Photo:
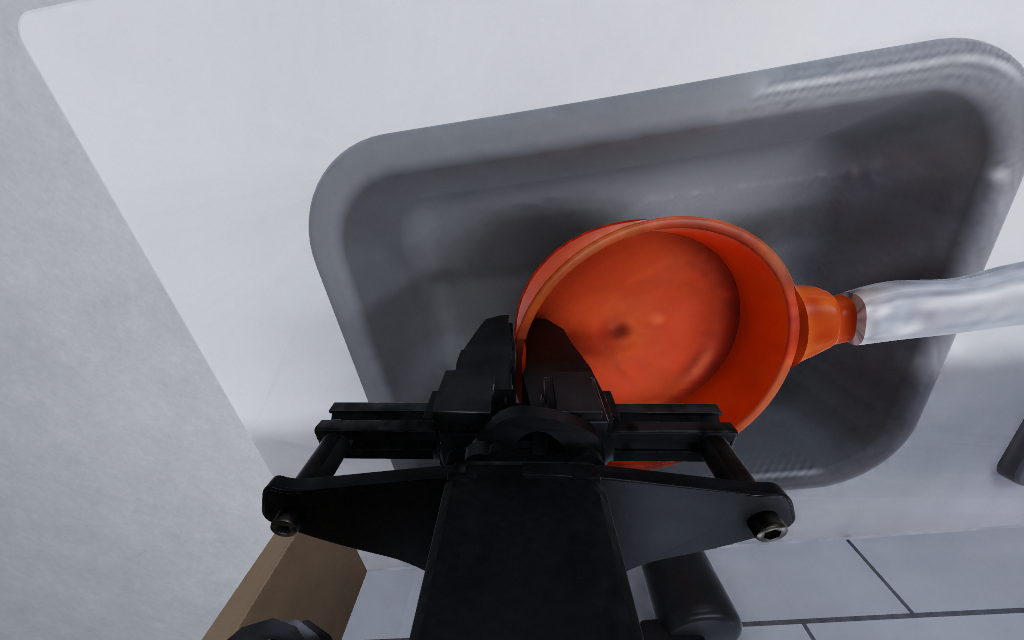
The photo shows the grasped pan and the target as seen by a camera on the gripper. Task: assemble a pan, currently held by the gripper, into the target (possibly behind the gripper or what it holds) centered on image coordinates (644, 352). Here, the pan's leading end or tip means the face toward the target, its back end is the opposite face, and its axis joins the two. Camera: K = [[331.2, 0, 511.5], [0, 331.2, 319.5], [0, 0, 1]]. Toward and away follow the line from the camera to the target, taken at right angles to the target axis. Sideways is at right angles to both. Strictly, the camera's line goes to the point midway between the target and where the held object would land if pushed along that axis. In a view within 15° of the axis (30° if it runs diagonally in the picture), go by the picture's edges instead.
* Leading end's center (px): (627, 332)
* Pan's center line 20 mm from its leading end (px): (645, 358)
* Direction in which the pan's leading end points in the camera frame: [0.01, -0.40, 0.92]

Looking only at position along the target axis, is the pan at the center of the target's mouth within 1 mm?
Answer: Yes
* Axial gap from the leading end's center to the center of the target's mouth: 0.7 mm
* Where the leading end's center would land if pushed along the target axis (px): (627, 331)
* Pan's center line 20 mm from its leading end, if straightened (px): (645, 358)

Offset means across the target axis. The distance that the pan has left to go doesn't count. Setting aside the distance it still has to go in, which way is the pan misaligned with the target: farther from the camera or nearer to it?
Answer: Nearer

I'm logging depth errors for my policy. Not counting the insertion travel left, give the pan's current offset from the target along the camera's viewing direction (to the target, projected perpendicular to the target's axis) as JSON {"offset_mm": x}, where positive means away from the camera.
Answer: {"offset_mm": -12.3}

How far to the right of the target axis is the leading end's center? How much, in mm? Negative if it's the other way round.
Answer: -1.0

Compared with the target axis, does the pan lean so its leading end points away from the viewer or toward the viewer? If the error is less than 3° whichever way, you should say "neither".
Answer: neither
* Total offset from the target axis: 12.3 mm
